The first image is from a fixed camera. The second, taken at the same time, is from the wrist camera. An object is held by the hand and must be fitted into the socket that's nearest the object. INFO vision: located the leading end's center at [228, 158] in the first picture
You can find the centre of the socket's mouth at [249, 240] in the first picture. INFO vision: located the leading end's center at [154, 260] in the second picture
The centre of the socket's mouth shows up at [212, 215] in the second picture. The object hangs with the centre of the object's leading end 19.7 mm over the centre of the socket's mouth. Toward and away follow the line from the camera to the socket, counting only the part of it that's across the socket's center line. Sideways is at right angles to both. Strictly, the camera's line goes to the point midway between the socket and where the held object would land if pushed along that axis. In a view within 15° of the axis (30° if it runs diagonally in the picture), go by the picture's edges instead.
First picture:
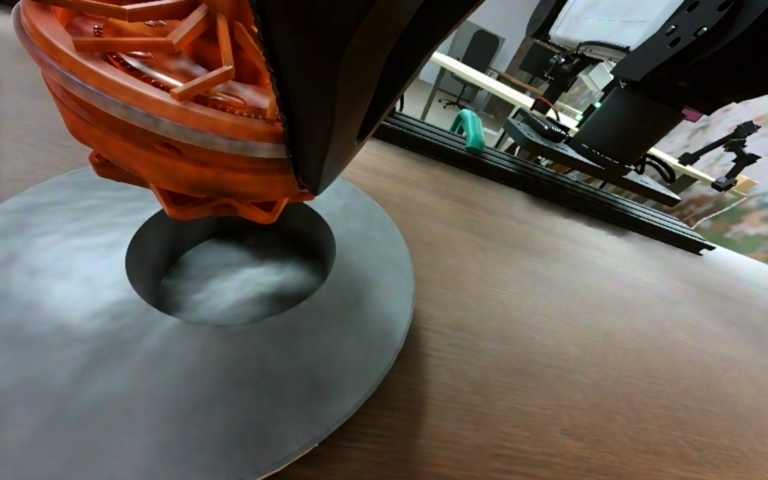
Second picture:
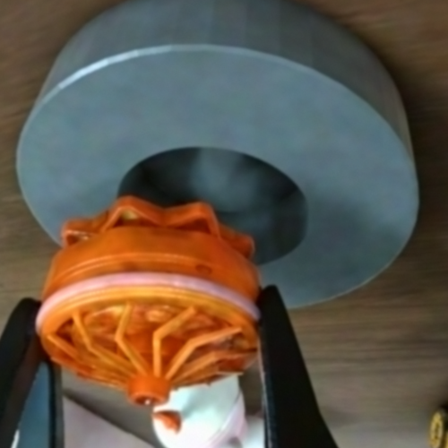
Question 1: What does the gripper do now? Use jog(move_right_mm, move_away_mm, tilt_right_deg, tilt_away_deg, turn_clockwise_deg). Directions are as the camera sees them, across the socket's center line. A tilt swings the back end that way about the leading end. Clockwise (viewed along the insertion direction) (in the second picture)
jog(12.6, 4.1, -8, 3, 0)

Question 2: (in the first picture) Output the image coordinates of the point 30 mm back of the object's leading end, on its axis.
[230, 26]

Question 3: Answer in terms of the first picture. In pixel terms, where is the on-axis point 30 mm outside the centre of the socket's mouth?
[239, 148]

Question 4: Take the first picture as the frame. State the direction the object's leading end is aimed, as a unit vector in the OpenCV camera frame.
[-0.45, 0.61, 0.66]

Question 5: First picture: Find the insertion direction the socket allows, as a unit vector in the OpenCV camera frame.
[-0.31, 0.68, 0.67]

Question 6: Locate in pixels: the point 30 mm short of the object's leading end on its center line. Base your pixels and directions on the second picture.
[149, 374]

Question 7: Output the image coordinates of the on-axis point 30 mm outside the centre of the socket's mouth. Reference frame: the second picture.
[197, 314]

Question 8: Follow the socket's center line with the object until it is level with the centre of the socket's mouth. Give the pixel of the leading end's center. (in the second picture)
[167, 198]

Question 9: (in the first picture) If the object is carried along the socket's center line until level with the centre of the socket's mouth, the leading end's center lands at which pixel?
[236, 212]
